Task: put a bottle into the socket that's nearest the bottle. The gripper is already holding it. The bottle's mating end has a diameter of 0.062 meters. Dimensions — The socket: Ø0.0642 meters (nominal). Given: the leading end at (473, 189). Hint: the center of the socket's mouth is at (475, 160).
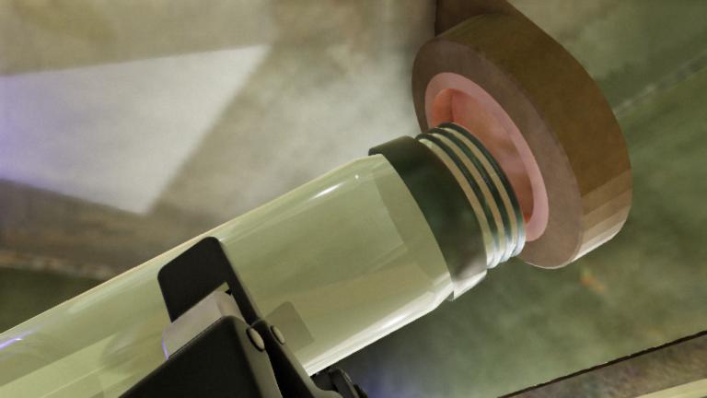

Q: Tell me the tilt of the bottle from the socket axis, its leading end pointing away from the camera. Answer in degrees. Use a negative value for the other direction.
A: 2
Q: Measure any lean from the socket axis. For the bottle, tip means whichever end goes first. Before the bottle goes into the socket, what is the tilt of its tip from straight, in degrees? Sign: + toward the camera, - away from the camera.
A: -2°
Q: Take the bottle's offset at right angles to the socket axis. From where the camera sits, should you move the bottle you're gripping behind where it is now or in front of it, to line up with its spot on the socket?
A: In front
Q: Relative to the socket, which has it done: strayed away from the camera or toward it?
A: away
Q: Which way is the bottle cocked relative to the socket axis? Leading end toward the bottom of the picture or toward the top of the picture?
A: Down
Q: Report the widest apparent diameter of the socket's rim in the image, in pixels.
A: 158
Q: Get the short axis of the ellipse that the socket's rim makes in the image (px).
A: 67
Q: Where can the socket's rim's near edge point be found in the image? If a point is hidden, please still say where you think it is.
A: (509, 136)
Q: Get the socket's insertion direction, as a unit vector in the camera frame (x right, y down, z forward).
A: [0.87, -0.49, 0.04]
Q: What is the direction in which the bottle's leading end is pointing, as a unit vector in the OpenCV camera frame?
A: [0.89, -0.45, 0.07]
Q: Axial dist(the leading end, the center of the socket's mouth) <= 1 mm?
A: No
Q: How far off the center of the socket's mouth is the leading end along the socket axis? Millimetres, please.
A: 6 mm
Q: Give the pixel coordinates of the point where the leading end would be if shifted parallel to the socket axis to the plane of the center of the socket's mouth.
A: (485, 182)
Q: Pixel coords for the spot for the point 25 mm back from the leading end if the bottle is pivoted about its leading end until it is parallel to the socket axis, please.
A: (422, 218)
